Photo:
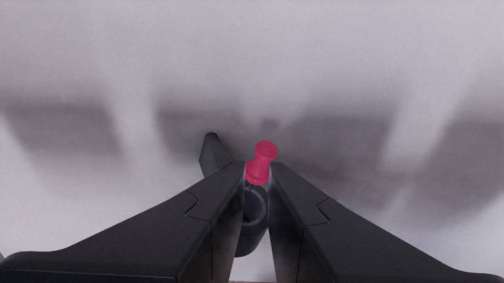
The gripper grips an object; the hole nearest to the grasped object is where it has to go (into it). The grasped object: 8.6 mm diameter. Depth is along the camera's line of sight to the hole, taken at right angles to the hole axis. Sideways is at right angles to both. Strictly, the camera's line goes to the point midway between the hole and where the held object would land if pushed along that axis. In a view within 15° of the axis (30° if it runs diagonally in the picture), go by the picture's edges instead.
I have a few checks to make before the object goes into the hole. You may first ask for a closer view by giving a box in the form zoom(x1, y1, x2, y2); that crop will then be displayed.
zoom(190, 130, 310, 250)
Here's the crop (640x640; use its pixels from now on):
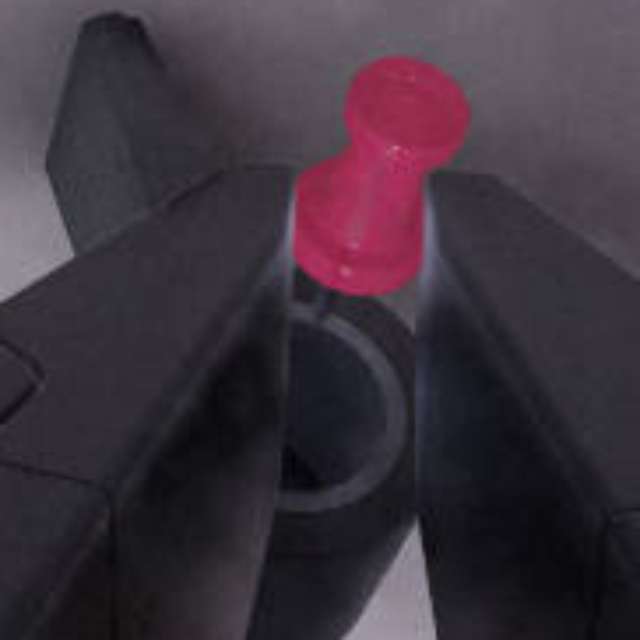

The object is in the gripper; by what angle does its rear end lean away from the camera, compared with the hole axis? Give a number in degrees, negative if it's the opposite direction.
0

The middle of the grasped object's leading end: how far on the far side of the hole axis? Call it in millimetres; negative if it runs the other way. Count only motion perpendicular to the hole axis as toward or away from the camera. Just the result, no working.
4.5

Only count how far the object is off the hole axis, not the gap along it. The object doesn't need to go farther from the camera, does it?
No, it doesn't.

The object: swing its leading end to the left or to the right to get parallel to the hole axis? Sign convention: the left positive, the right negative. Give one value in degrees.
1

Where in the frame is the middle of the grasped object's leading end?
(311, 333)

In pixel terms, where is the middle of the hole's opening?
(288, 402)

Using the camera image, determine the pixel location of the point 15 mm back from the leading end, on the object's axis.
(372, 191)

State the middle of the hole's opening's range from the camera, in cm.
13.9 cm

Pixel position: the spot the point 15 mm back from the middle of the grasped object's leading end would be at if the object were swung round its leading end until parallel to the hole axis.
(375, 193)

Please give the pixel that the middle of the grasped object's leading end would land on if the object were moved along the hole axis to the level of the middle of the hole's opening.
(306, 342)

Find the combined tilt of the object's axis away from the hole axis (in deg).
1
